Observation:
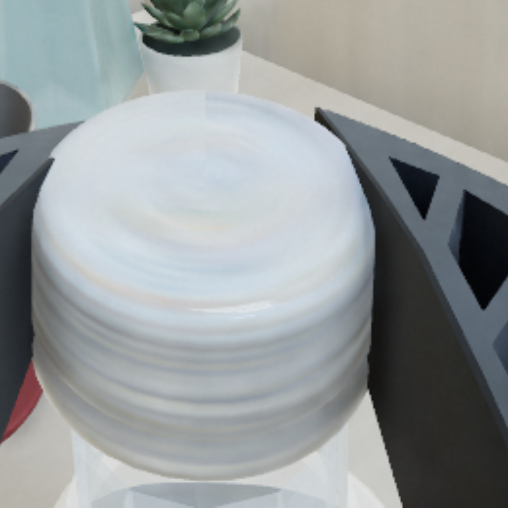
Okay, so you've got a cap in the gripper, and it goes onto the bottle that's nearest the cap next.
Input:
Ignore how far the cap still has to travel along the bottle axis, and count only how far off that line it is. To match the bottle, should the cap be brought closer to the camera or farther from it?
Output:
Farther
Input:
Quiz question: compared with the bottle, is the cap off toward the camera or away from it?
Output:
Toward it
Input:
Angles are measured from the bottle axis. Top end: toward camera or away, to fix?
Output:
away
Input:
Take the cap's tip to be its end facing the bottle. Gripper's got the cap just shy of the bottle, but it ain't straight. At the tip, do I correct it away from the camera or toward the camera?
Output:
Toward
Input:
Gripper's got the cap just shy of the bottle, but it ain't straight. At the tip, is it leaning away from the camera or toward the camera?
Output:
Away
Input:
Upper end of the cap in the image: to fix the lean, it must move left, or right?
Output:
left
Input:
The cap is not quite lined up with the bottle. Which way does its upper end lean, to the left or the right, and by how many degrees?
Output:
To the right, 3°
